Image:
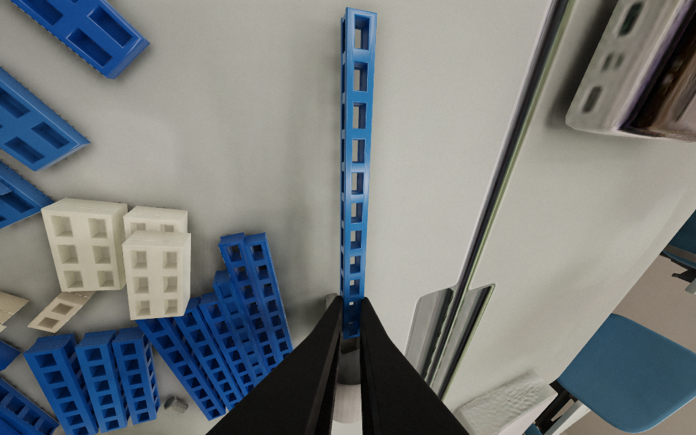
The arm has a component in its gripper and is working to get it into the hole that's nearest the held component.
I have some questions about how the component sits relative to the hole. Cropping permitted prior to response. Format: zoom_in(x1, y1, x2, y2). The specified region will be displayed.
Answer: zoom_in(280, 240, 400, 360)
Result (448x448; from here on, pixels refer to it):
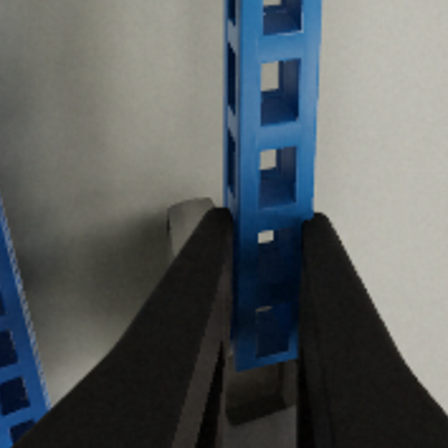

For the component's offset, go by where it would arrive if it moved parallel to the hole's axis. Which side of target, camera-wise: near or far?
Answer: Far.

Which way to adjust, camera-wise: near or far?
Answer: Near.

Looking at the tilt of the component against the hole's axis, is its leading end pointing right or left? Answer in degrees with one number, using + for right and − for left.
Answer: +2

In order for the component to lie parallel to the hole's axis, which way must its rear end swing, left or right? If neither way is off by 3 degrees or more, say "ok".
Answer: ok

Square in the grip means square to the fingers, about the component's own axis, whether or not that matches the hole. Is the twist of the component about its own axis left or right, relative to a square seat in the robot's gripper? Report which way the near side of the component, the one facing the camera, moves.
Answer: right

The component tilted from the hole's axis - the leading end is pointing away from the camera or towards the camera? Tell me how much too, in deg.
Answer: towards, 7 degrees

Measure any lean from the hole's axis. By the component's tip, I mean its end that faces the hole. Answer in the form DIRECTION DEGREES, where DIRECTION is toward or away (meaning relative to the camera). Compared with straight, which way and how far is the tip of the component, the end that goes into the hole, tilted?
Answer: toward 7

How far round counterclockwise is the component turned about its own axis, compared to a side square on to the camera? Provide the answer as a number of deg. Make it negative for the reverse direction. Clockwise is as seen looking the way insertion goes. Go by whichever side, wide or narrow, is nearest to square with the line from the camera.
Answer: +18

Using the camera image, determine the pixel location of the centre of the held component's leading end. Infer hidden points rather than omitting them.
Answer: (263, 342)

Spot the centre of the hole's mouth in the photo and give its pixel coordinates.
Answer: (259, 381)

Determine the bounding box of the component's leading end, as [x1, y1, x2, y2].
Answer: [221, 312, 307, 374]

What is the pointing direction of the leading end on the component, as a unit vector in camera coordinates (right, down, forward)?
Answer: [-0.01, 0.95, 0.32]

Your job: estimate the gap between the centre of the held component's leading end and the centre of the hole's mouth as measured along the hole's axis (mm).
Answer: 4.2 mm

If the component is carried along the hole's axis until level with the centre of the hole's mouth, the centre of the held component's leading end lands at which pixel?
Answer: (262, 362)

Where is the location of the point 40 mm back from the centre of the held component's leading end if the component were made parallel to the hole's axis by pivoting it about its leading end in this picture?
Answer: (280, 108)
